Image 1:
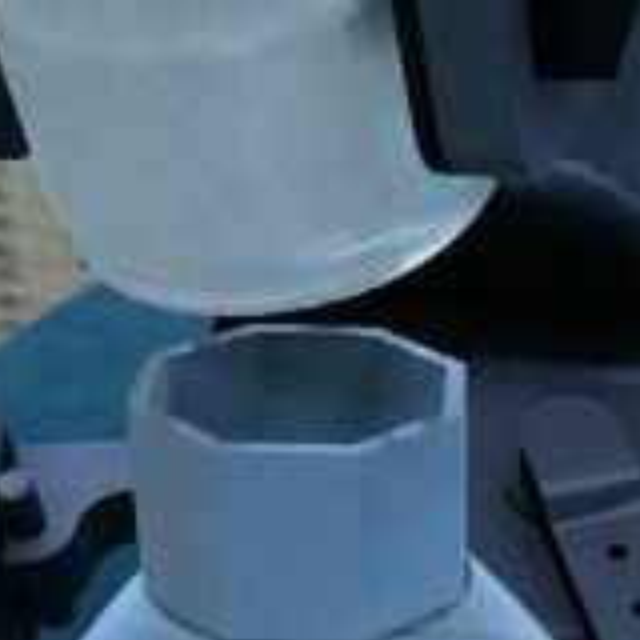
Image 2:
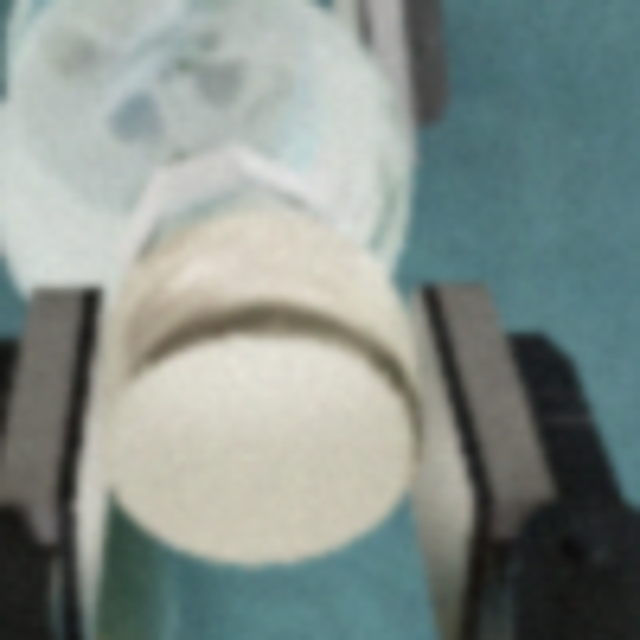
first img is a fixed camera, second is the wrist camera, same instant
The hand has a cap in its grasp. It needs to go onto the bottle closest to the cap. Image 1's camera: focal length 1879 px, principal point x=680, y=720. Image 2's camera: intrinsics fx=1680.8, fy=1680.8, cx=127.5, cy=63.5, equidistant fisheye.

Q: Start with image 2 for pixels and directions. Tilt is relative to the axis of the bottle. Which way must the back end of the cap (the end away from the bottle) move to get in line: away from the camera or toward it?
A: Toward it

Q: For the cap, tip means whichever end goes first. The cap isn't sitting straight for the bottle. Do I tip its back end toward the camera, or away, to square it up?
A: Toward

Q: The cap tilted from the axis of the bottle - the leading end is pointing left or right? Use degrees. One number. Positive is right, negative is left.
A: 9.9

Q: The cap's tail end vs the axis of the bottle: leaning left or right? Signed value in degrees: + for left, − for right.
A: 9.9

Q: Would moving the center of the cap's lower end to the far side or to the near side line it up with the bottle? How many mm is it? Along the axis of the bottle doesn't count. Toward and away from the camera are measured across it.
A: near side, 0.2 mm

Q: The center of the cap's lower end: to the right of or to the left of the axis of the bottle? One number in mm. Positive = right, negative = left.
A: -0.1
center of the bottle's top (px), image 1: x=301, y=383
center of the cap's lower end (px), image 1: x=288, y=185
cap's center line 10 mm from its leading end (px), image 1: x=250, y=53
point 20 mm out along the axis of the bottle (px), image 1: x=286, y=108
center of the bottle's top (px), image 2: x=240, y=287
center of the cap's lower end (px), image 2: x=255, y=333
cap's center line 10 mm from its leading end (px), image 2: x=259, y=396
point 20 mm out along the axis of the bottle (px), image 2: x=262, y=349
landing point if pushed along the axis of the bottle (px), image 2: x=239, y=289
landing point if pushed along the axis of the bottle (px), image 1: x=299, y=384

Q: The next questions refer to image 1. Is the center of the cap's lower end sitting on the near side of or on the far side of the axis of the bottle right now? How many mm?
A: near side, 0.2 mm
